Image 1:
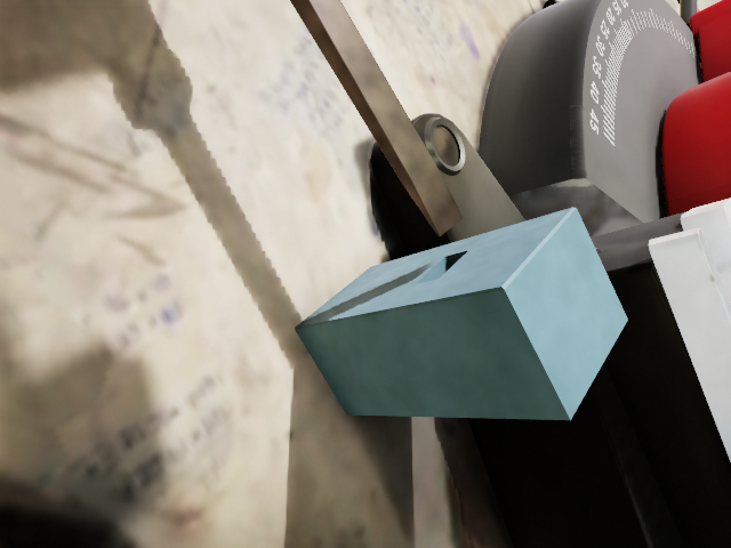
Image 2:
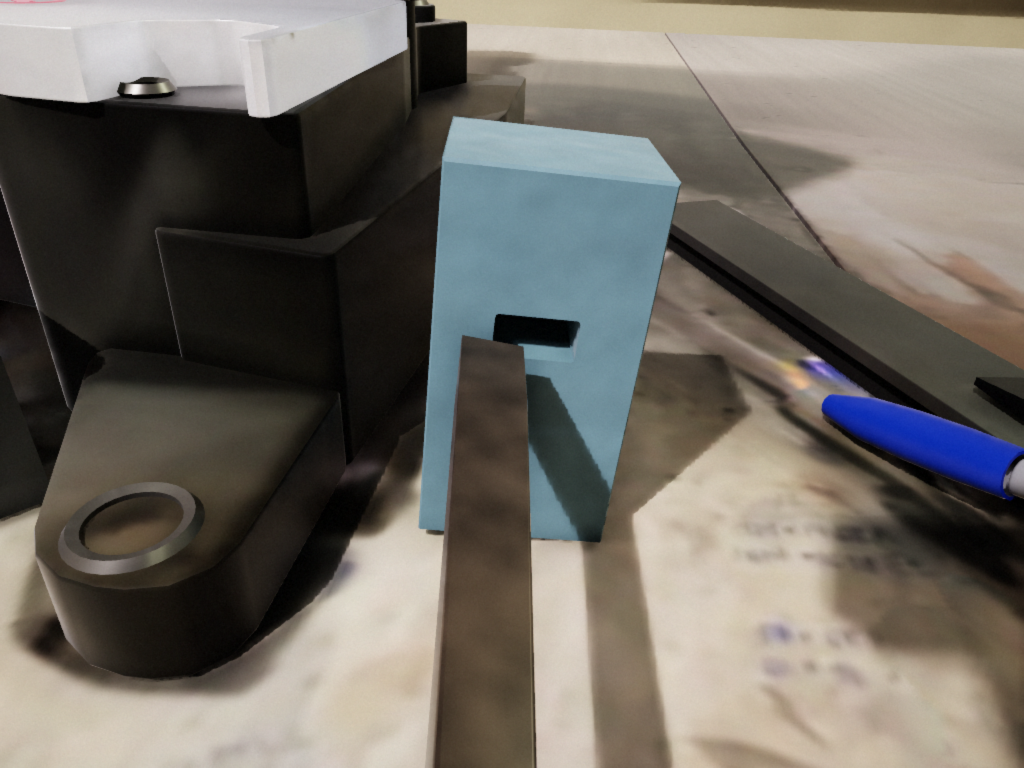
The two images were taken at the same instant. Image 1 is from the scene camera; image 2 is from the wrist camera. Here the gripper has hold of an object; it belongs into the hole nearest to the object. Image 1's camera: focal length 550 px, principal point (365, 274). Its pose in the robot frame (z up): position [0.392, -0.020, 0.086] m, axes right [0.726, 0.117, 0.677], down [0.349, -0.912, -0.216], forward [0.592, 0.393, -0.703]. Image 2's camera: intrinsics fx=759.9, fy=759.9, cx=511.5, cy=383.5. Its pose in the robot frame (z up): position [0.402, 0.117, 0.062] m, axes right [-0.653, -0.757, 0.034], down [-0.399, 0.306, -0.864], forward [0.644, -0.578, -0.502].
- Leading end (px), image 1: (451, 227)
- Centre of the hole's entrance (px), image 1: (442, 267)
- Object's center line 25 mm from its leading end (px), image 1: (398, 139)
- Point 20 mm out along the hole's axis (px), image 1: (404, 195)
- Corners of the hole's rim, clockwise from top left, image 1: (414, 284), (445, 256), (469, 250), (438, 278)
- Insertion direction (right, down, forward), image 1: [0.48, 0.85, 0.20]
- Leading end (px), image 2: (492, 342)
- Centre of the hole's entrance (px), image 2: (535, 338)
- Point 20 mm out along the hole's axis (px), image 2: (541, 400)
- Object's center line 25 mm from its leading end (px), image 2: (489, 441)
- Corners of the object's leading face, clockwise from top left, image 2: (462, 334), (523, 345), (522, 350), (461, 338)
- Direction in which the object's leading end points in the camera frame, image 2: [0.00, -0.57, 0.82]
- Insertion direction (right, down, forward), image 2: [-0.01, -0.50, 0.86]
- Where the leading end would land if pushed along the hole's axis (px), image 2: (493, 323)
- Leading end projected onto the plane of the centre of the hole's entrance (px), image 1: (463, 251)
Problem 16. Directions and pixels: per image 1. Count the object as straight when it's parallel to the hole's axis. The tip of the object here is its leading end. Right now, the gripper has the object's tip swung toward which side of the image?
Right
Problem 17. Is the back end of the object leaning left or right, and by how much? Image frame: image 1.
Left, 3.4°
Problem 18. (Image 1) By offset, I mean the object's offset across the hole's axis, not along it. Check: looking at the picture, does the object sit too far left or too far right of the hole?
Too far right
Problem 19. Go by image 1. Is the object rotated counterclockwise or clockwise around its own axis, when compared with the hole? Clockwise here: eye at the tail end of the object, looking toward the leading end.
Clockwise
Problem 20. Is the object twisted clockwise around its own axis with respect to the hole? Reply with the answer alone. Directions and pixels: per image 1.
Yes
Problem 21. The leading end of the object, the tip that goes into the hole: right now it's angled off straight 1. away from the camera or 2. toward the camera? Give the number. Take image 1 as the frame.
2
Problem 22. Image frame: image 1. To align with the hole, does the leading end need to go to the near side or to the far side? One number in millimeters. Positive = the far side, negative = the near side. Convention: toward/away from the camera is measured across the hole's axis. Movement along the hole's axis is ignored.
-4
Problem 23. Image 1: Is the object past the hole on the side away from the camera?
Yes
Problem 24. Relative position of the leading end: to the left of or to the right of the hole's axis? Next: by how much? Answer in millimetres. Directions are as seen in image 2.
7 mm left
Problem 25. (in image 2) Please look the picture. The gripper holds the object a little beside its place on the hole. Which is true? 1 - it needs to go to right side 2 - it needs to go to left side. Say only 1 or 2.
1
